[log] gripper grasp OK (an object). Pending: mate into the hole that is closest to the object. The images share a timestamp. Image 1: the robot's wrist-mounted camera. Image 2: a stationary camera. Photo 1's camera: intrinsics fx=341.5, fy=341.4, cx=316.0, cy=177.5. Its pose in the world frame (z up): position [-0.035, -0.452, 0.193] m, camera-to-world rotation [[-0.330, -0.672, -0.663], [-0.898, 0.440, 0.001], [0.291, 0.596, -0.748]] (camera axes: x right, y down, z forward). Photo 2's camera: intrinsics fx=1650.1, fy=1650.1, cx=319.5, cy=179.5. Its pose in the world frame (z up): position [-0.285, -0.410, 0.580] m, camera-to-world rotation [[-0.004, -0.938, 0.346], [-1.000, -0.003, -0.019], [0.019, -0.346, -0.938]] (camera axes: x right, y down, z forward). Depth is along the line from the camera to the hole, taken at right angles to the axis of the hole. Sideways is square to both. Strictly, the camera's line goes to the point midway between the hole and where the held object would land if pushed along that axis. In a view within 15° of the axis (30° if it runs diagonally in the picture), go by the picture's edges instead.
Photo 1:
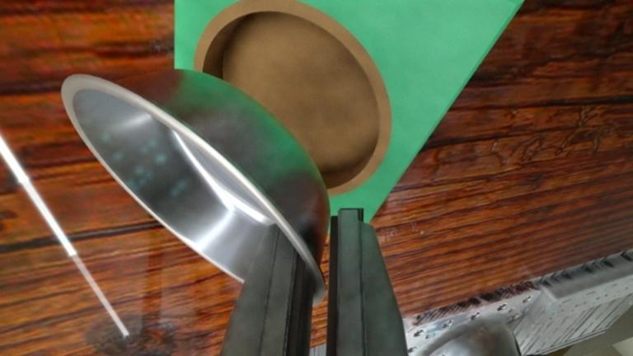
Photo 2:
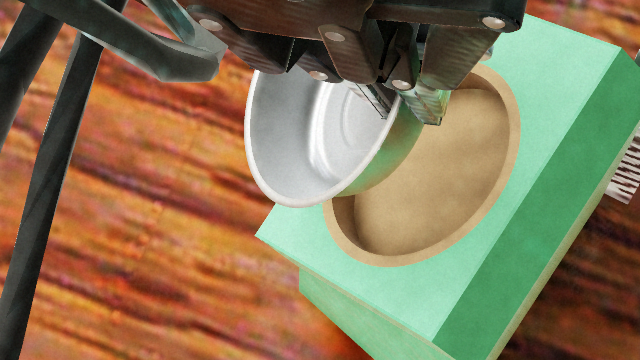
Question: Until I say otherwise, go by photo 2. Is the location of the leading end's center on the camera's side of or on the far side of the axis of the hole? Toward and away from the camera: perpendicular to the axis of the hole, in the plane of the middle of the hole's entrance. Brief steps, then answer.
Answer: Photo 2: leading end at (375, 106), hole at (417, 160)
Photo 1: leading end at (246, 157), hole at (284, 115)
Let g be the gap along the axis, d the offset away from photo 2's camera, and s the offset downward in photo 2
s ≈ -4.2 mm
In photo 2 it looks 20.7 mm out along the axis: 0.71 g + 0.7 d = 20.7
In photo 1 it looks 0.4 mm across the axis (right is positive): -0.98 d + 0.19 s = 0.4
Solving: g = 30.4 mm, d = -1.2 mm
Answer: camera's side
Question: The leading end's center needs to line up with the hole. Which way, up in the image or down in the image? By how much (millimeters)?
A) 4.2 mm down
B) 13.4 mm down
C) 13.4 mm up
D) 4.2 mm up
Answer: A
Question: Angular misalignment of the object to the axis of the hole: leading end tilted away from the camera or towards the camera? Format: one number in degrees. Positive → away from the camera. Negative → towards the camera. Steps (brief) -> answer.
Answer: Leading end at (375, 106)
20 mm back along its center line: (326, 86)
If it were straight, that would be at (338, 73)
The difference has a component of 2.7 px away from the camera
At about 2.17 px/mm, that's 2.7 / 2.17 = 1.2 mm
Its back end leans asin(1.2 / 20) = 3° that way, so its leading end points towards the camera
Answer: -3
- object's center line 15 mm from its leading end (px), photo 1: (210, 195)
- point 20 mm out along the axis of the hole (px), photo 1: (256, 145)
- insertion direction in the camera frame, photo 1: [0.37, -0.59, 0.71]
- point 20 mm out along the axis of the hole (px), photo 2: (383, 130)
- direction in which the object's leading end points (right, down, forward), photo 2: [0.76, 0.27, 0.59]
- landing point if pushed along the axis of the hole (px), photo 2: (428, 152)
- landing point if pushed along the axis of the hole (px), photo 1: (292, 108)
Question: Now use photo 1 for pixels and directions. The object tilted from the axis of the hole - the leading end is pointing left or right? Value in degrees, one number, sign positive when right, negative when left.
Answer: +1
